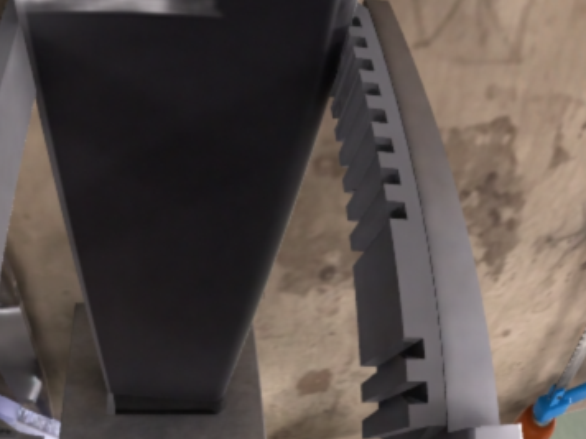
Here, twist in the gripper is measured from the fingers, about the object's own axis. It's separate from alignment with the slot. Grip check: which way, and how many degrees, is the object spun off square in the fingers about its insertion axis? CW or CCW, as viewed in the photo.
CW 2°
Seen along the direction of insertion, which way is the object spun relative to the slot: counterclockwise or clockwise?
It's spun clockwise.
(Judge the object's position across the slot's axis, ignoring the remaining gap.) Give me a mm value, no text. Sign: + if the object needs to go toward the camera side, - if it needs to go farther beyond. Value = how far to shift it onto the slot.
5.0
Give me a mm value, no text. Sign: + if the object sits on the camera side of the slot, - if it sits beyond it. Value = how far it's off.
-5.0
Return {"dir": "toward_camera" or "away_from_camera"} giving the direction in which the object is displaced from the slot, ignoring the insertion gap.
{"dir": "away_from_camera"}
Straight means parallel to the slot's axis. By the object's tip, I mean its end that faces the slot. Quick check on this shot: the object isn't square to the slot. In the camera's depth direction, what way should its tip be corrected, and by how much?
Toward the camera, 11°
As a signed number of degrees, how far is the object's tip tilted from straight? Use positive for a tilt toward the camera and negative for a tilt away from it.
-11°
